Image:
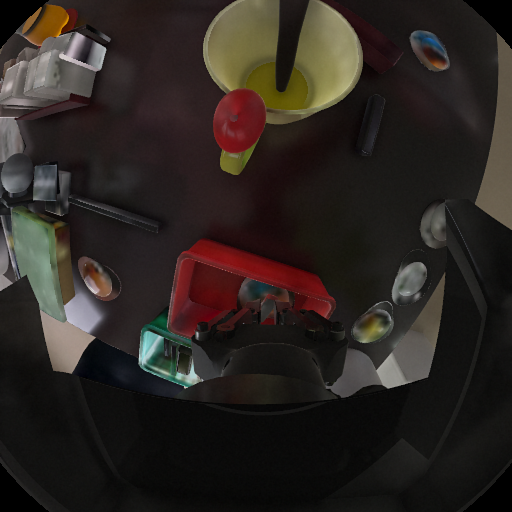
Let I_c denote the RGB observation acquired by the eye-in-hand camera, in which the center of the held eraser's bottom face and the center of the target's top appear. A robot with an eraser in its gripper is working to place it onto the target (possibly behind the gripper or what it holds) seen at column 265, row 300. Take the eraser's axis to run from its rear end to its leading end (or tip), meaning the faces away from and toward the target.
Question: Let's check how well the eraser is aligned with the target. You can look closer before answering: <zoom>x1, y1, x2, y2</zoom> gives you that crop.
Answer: <zoom>210, 250, 310, 350</zoom>
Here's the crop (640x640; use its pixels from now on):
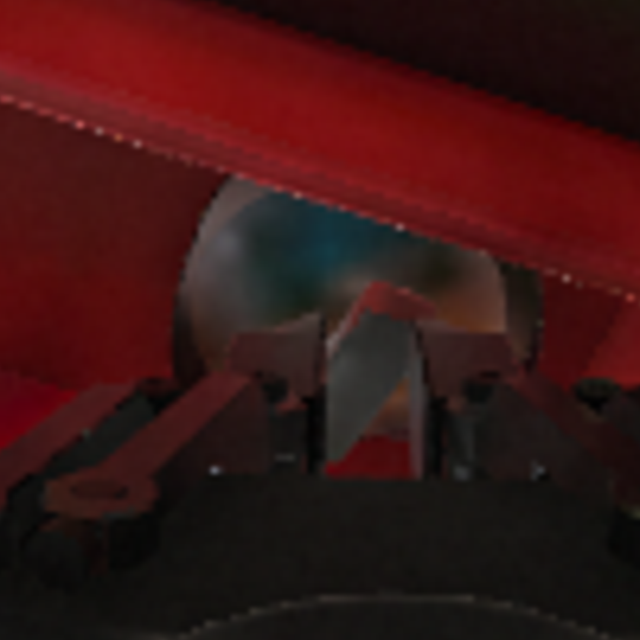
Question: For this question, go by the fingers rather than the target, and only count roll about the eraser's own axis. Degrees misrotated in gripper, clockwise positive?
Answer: +27°
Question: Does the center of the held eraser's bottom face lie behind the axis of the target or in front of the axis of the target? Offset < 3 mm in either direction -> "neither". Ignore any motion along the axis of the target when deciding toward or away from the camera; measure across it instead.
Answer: neither
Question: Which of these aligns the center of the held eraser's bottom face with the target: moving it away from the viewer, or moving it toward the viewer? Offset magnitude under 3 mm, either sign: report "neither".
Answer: neither
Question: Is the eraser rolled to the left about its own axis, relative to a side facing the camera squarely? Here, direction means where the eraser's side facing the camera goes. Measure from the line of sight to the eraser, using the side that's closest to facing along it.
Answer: no
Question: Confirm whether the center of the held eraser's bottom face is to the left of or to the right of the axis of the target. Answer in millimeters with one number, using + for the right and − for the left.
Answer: -0.1
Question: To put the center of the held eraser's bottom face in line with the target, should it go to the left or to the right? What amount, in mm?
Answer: 0.1 mm right
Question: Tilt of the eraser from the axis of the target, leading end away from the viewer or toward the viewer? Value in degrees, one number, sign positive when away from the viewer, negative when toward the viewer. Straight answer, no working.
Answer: -8
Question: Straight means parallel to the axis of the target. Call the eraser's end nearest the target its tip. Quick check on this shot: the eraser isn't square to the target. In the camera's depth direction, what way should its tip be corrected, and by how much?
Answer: Away from the camera, 8°
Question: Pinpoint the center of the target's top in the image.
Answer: [356, 326]
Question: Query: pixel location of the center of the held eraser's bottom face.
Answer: [355, 356]
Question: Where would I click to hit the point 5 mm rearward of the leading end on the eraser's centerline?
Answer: [354, 377]
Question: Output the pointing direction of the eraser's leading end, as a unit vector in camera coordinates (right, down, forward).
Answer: [0.05, -0.51, 0.86]
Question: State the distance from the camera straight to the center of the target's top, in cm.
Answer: 25.2 cm
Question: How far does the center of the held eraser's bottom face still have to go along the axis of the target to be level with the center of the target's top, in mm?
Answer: 8.8 mm
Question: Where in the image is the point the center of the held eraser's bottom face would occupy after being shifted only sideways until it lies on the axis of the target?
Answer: [356, 355]
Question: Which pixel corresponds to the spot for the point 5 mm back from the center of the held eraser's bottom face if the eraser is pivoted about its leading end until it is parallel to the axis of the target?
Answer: [355, 374]
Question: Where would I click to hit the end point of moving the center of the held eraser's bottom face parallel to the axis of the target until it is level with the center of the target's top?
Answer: [355, 327]
